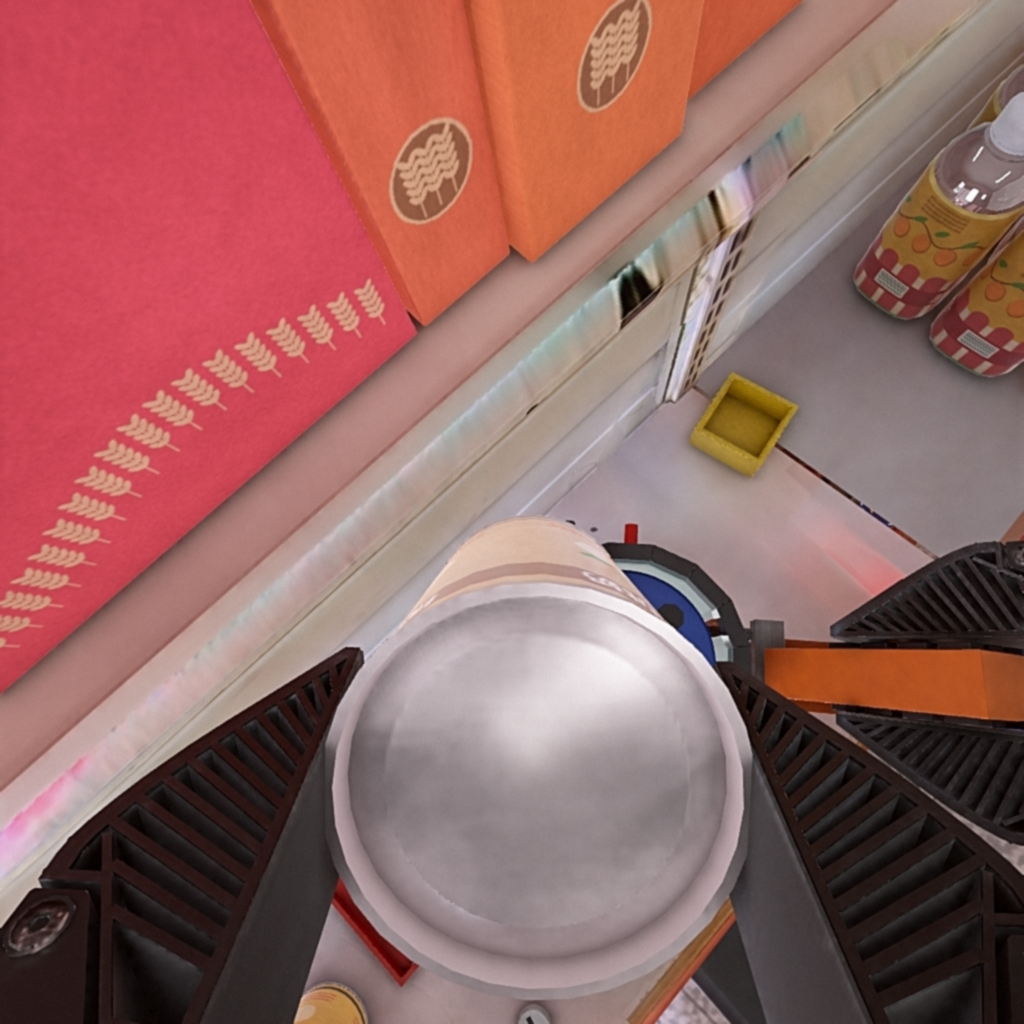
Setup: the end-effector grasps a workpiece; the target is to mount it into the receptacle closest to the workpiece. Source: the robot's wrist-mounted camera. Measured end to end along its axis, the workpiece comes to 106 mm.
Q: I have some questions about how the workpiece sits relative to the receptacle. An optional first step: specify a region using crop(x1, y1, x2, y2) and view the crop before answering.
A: crop(290, 350, 880, 940)
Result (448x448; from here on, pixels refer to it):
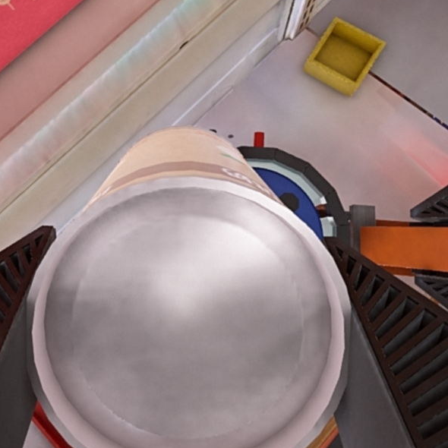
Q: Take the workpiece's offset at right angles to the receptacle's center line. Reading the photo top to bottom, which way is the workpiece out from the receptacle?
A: Toward the top
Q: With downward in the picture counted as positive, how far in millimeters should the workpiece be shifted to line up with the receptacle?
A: +15.2 mm
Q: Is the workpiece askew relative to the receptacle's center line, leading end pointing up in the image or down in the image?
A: Up
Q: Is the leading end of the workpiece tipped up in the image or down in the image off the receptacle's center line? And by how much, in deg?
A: Up, 20 degrees
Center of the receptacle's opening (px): (255, 235)
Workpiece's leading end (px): (182, 197)
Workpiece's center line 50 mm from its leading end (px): (183, 238)
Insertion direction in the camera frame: [0.12, 0.26, 0.96]
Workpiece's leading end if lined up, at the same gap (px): (257, 235)
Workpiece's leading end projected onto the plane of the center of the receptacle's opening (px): (185, 200)
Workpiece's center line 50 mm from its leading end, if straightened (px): (167, 181)
